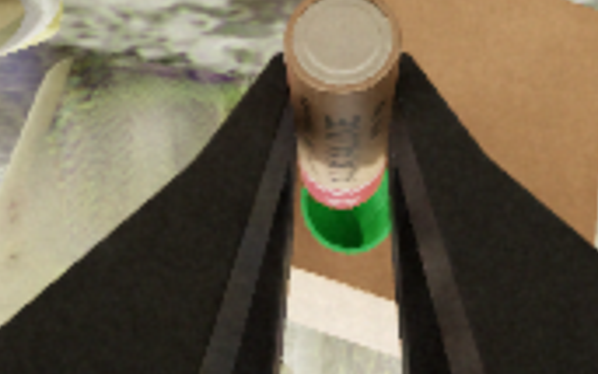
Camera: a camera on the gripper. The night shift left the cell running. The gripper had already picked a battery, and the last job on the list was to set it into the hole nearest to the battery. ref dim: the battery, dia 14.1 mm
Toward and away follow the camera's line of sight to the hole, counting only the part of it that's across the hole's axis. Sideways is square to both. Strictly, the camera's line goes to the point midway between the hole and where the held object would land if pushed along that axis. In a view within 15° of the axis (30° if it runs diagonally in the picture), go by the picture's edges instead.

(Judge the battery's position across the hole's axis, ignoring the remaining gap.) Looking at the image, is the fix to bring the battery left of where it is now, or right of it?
The fix is to bring it right.
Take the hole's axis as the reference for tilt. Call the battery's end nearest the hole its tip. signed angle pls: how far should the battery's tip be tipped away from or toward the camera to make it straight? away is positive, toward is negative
-5°
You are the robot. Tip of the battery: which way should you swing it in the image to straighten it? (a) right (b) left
b
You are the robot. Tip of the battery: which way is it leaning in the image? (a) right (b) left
a
